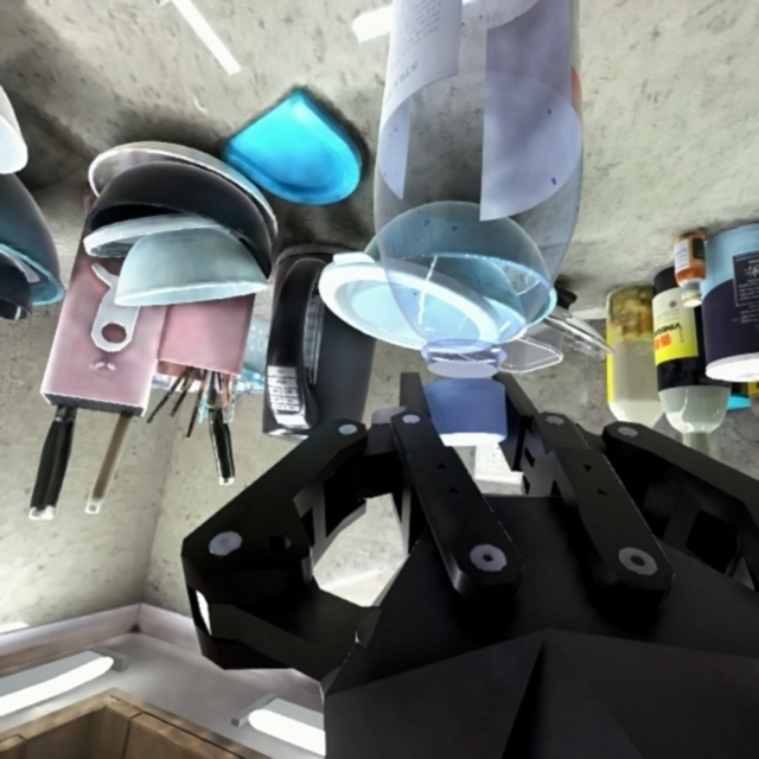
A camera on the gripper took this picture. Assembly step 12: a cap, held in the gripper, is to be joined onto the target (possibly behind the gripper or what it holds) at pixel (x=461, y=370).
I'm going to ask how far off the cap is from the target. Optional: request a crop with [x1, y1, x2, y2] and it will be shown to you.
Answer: [370, 330, 520, 480]
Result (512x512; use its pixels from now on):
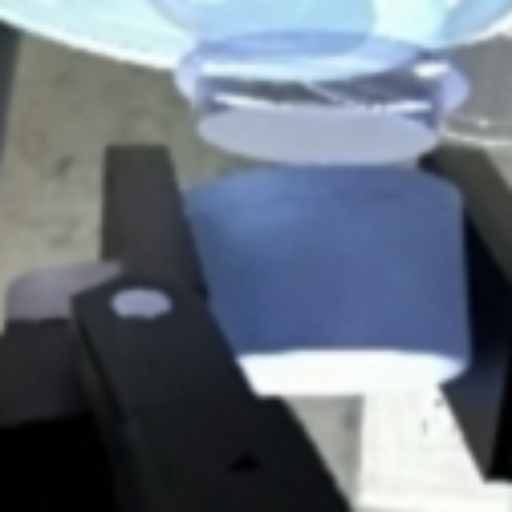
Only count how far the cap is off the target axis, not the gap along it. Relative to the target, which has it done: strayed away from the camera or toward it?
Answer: away
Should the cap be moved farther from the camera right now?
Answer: No
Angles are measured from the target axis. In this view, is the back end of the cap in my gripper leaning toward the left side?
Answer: No
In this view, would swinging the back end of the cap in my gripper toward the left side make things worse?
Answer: No
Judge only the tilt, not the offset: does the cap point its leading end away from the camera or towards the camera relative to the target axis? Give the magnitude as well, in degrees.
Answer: 3° away
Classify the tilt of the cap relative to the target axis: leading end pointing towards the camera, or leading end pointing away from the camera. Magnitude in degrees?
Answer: 3° away
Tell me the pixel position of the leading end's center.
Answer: (314, 203)
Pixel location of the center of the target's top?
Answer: (315, 137)
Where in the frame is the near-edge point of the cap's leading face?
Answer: (315, 162)
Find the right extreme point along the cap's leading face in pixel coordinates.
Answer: (460, 197)
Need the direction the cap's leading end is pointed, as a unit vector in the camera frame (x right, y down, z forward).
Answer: [0.00, -0.96, 0.29]
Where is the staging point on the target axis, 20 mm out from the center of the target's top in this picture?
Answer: (304, 323)
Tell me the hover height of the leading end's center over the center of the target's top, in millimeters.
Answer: 6.4
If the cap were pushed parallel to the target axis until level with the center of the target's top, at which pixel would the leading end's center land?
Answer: (317, 145)
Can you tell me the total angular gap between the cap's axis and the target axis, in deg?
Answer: 7
